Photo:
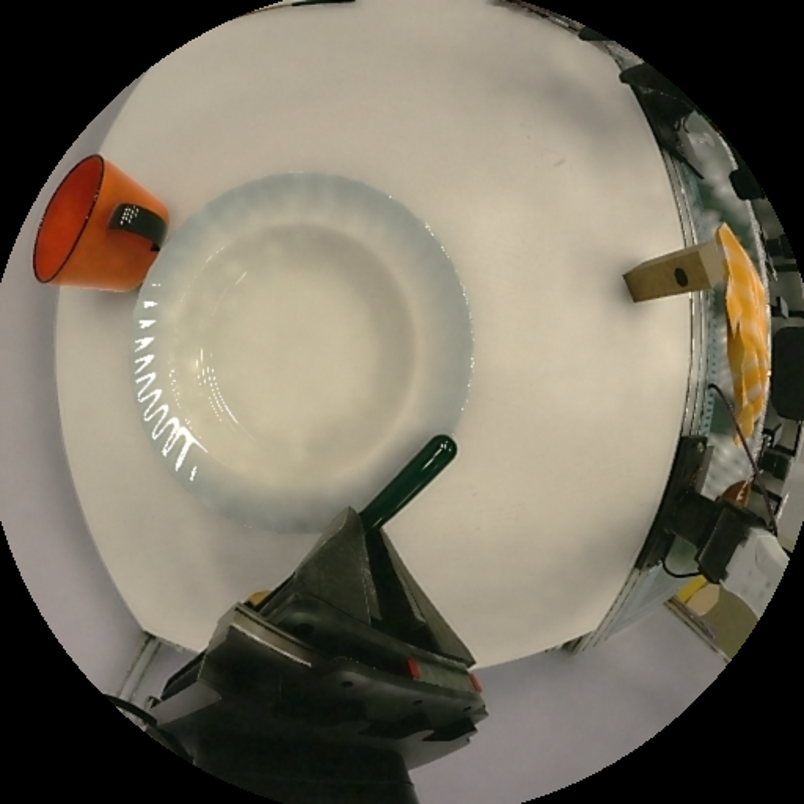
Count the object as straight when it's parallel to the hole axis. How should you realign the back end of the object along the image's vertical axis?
Tilt it up
